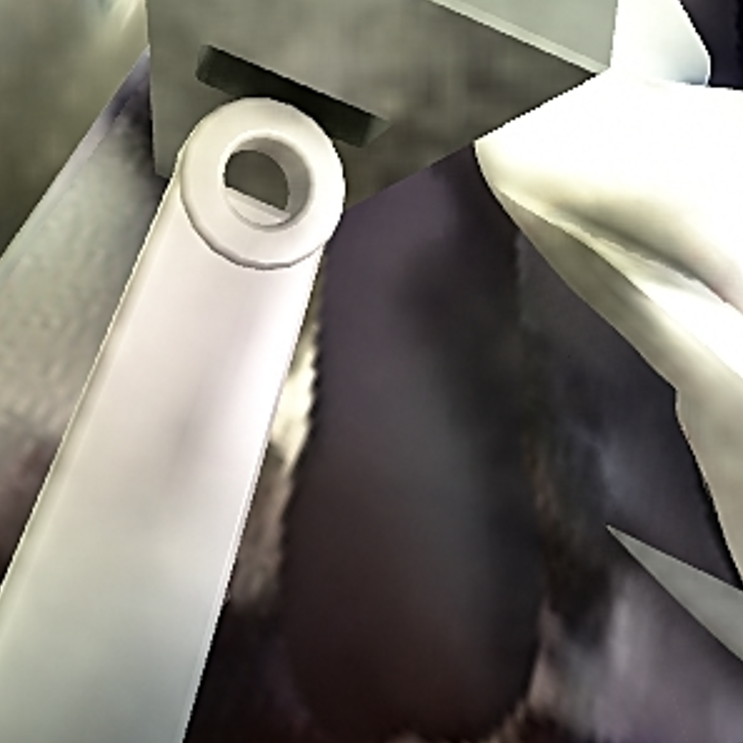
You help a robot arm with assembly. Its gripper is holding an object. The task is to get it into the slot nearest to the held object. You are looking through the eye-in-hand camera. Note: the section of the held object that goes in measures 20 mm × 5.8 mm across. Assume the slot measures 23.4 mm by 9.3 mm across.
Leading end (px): (285, 112)
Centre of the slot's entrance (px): (288, 100)
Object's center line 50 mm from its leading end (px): (118, 582)
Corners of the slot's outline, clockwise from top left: (200, 41), (394, 123), (361, 149), (194, 79)
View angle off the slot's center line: 62 deg

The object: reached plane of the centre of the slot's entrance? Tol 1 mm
Yes
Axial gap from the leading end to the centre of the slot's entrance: 1 mm
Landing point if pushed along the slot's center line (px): (286, 108)

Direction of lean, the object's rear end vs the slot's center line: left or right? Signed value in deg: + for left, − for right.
-1

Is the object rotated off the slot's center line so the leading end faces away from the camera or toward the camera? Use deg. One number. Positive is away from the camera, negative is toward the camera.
0

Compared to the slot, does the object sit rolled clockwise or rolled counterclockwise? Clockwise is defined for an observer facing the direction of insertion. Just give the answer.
Clockwise

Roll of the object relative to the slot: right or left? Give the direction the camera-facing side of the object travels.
Right
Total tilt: 1 deg
